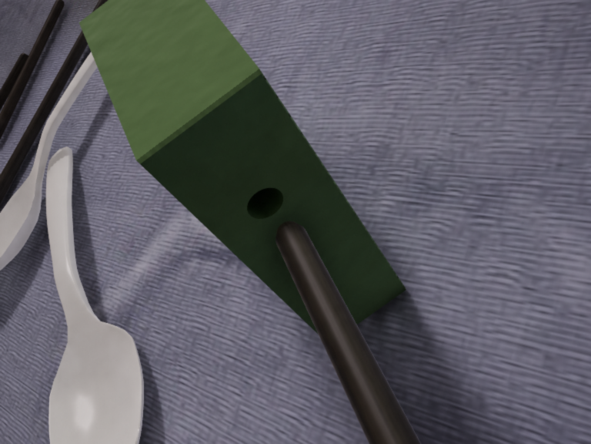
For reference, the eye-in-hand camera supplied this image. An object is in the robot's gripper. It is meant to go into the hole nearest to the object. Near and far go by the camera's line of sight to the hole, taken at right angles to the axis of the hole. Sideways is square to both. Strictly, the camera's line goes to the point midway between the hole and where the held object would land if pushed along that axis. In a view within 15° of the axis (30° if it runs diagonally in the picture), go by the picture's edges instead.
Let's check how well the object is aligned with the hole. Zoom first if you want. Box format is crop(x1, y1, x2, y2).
crop(190, 120, 460, 390)
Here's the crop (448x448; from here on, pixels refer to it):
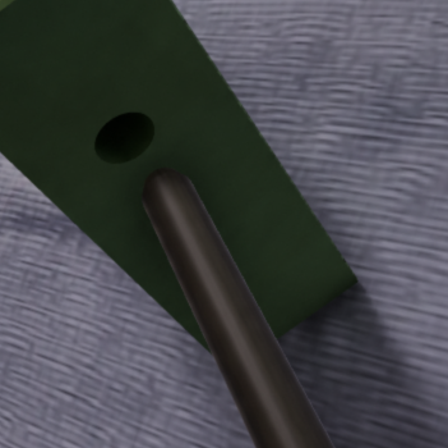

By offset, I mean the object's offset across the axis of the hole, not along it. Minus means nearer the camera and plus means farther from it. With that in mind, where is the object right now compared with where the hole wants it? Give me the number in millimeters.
-2.5 mm

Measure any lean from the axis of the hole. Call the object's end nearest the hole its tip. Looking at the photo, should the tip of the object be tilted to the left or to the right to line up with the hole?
To the left.

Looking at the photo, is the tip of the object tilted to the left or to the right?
To the right.

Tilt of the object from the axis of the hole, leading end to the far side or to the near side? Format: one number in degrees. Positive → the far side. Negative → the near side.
1.6

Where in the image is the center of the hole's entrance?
(124, 138)

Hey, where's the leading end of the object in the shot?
(161, 181)

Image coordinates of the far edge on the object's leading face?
(170, 196)

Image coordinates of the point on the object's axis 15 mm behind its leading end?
(227, 313)

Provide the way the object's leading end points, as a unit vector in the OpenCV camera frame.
[-0.34, -0.64, 0.69]

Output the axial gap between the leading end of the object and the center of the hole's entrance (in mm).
9.1 mm

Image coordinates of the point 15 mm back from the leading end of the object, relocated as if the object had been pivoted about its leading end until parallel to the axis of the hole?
(240, 309)
